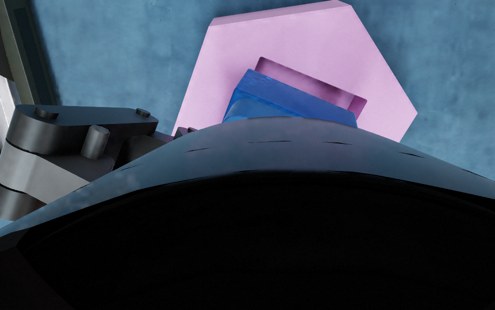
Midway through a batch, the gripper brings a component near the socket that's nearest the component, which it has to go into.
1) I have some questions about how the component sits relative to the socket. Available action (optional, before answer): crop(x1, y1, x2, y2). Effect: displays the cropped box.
crop(150, 0, 450, 300)
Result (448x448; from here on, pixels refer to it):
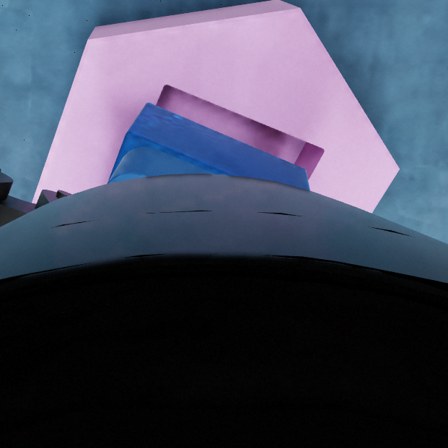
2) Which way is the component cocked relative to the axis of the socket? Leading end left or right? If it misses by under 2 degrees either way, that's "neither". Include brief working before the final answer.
Leading end at (193, 207)
10 mm back along its center line: (190, 218)
If it were straight, that would be at (195, 218)
The difference has a component of 4.5 px left
At about 2.6 px/mm, that's 4.5 / 2.6 = 1.7 mm
Its tail end leans asin(1.7 / 10) = 10° that way, so its leading end points right
Final answer: Right
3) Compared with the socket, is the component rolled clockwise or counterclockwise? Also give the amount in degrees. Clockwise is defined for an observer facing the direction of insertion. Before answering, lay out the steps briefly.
Across its leading end, its midline runs from (118, 176) to (268, 239)
Matched to the socket, that would run from (118, 174) to (267, 240)
So it's rolled about 1° counterclockwise
Final answer: Counterclockwise, 1 degree
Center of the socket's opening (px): (209, 194)
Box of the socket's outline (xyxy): [101, 83, 325, 288]
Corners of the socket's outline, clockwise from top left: (164, 83), (325, 149), (247, 288), (101, 236)
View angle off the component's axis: 25 degrees
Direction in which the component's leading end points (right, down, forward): [0.17, -0.45, 0.88]
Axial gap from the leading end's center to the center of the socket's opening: 12.4 mm
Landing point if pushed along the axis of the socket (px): (191, 195)
